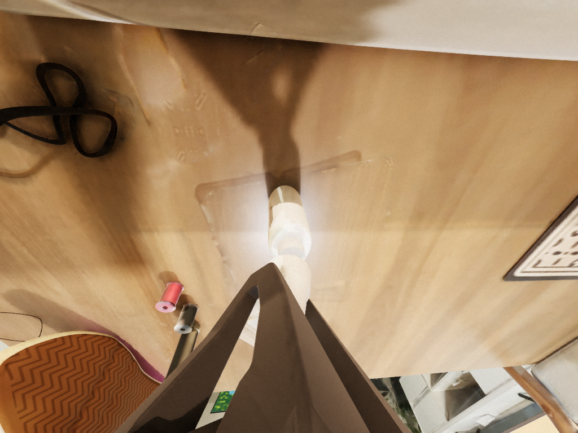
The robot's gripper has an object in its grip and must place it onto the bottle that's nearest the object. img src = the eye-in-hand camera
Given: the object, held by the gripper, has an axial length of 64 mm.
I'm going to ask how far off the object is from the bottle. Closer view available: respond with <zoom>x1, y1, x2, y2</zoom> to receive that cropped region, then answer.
<zoom>240, 220, 340, 320</zoom>
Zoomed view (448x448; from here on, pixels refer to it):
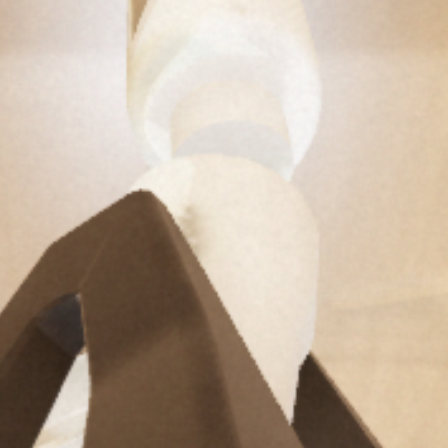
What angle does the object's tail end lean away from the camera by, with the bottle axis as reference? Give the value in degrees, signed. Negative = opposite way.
-5
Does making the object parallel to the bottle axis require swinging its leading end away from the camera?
no
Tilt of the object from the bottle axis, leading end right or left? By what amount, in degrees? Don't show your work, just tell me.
right, 10 deg
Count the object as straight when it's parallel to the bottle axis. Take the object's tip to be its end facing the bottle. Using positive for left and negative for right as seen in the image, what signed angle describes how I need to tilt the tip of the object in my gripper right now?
10°
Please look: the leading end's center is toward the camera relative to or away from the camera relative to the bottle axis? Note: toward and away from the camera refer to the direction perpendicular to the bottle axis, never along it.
away
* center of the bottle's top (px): [233, 167]
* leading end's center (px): [218, 230]
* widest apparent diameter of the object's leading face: 201 px
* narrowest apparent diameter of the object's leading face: 147 px
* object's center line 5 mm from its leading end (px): [214, 261]
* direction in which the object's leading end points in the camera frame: [0.10, -0.48, 0.87]
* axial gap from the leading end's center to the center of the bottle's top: 8.7 mm
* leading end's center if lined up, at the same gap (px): [240, 218]
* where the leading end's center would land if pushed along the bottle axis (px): [212, 178]
